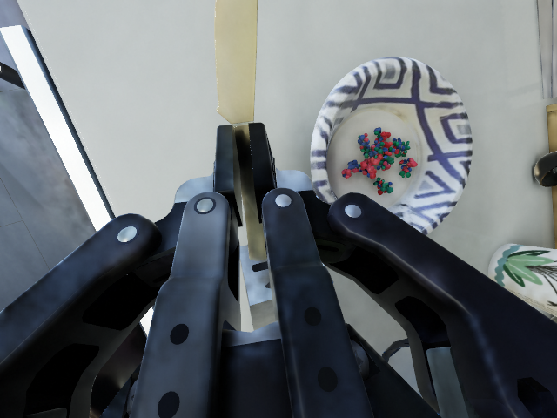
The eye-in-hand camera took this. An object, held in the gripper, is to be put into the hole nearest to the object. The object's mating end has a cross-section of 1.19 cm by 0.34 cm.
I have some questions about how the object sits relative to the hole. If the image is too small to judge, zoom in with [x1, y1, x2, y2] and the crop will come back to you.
[200, 200, 300, 300]
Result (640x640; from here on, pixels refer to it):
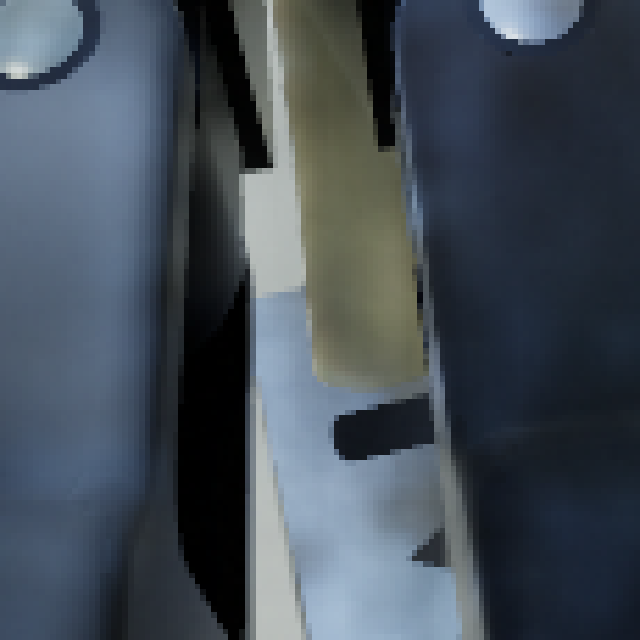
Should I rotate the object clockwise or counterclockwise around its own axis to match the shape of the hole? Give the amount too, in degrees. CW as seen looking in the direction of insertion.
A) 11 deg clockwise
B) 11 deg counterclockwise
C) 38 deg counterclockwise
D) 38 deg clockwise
B
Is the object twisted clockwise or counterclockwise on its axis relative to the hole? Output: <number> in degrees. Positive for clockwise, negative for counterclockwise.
11
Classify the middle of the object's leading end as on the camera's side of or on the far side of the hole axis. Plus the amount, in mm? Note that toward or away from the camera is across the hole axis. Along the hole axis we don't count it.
camera's side, 3 mm
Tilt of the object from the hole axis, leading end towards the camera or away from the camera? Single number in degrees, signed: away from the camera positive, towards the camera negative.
-9
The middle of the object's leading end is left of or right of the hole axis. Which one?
left
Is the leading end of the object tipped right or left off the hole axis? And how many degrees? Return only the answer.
right, 1 deg
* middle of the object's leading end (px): (377, 384)
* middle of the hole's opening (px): (399, 425)
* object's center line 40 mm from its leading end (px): (346, 43)
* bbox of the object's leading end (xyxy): [326, 370, 427, 399]
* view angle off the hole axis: 33 deg
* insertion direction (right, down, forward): [-0.02, 0.74, 0.67]
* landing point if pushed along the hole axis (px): (381, 450)
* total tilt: 9 deg
